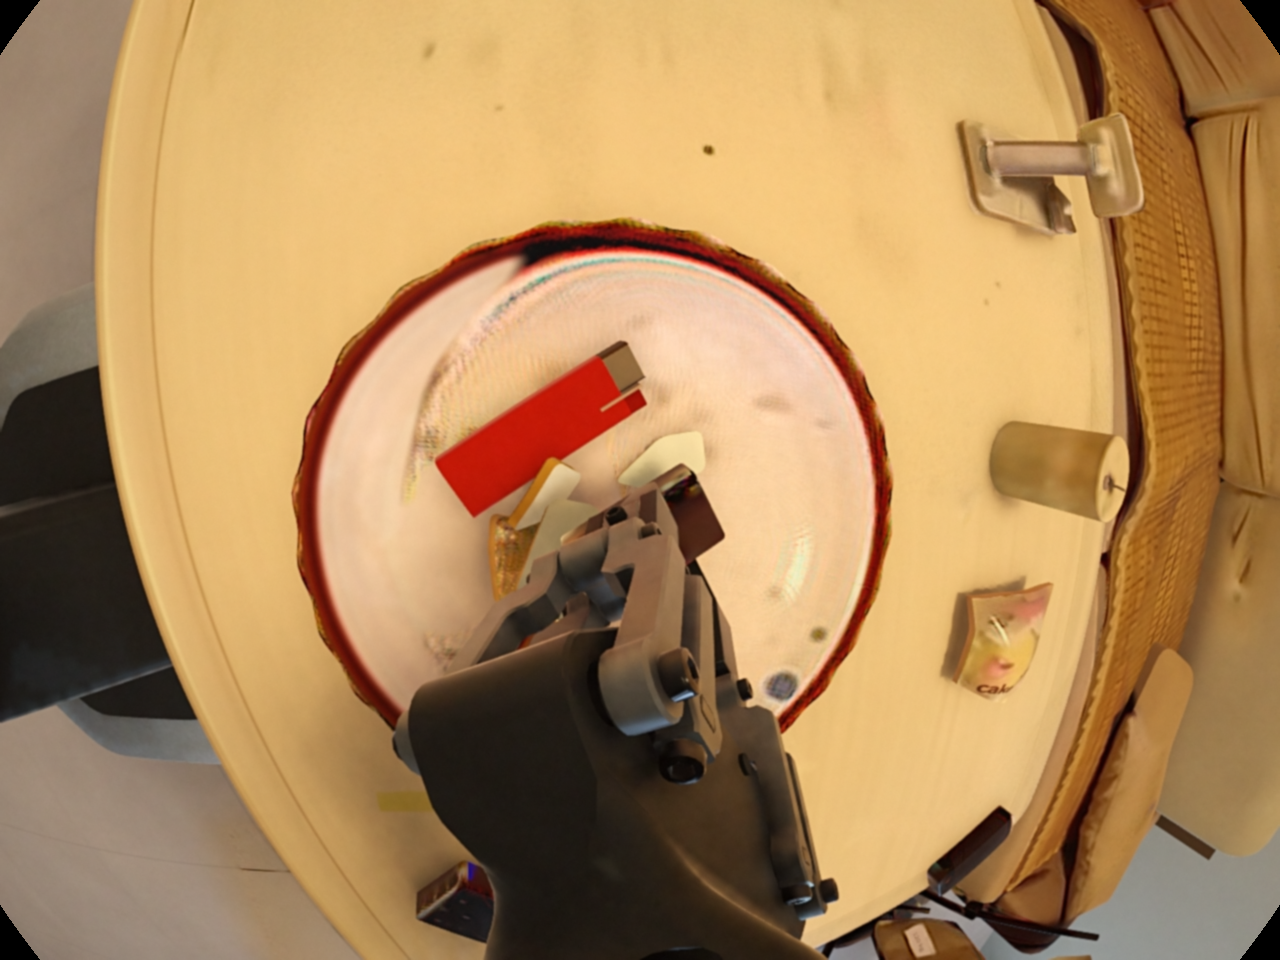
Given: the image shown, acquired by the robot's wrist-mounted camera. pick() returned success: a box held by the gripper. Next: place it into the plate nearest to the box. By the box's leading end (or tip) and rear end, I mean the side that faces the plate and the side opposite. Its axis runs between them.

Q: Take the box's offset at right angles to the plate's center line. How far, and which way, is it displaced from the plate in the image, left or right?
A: 2 mm right

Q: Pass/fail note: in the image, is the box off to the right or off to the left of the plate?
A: Off to the right

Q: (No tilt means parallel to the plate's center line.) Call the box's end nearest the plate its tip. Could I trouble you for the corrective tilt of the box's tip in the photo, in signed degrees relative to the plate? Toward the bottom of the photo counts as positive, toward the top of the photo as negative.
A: +3°

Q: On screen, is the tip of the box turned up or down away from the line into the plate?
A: up

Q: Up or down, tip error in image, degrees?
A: Up 3°

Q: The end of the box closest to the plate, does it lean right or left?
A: It leans right.

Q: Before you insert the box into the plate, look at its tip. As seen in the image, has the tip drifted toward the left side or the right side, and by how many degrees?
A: The right side, 6 degrees

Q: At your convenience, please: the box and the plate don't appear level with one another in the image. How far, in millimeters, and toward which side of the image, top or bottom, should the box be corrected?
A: Toward the bottom, 9 mm

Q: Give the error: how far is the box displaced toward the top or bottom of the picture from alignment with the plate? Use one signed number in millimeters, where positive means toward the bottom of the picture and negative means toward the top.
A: -9 mm

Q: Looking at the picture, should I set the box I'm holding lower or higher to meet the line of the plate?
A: lower
